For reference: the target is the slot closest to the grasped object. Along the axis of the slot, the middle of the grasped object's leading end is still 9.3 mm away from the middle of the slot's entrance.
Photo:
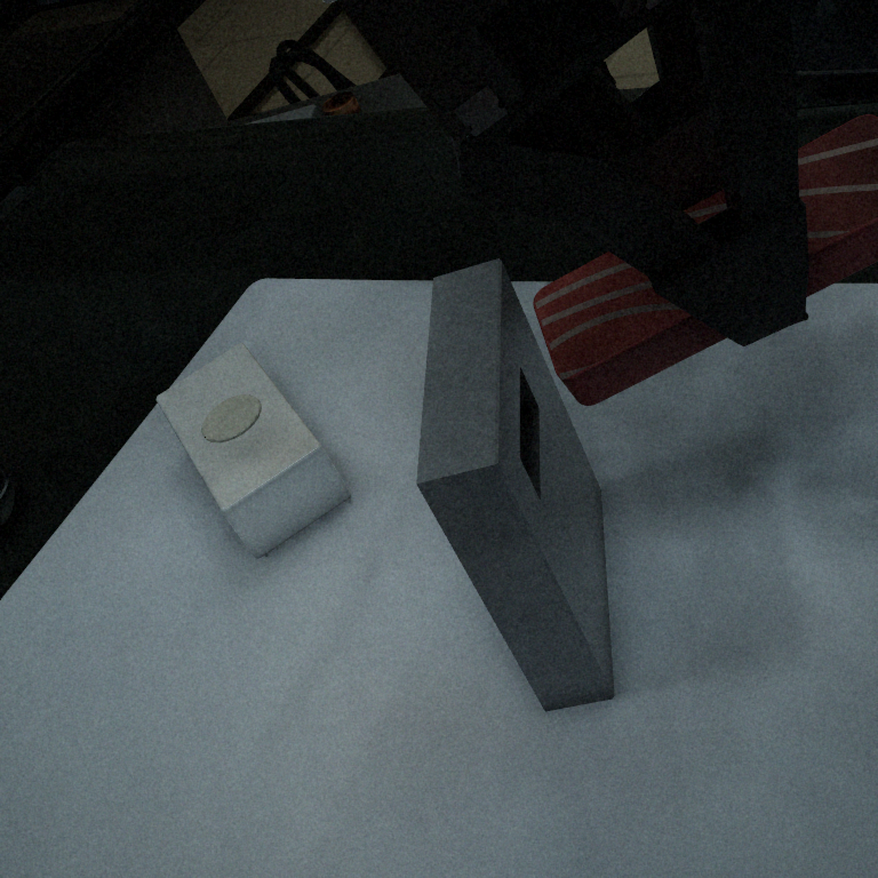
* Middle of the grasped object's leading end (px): [554, 352]
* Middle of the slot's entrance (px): [529, 431]
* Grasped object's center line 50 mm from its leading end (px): [783, 232]
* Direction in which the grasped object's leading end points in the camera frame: [-0.86, 0.44, 0.27]
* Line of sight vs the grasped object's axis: 81°
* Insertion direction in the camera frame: [-0.93, 0.24, 0.28]
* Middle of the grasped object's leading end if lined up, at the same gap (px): [573, 420]
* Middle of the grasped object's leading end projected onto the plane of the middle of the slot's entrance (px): [510, 364]
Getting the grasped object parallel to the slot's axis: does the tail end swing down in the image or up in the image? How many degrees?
Down, 12°
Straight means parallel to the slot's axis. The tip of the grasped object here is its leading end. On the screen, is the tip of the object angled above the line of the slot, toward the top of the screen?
No
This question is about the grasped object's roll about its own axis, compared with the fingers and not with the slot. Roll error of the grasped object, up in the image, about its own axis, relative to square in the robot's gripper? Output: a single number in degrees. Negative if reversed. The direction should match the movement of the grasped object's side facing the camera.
-11
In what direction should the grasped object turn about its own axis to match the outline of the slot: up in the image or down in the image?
Up
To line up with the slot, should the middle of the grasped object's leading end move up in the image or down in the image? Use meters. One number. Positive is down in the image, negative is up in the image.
0.0143
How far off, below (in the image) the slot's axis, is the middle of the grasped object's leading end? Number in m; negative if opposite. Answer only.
-0.0143
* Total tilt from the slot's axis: 12°
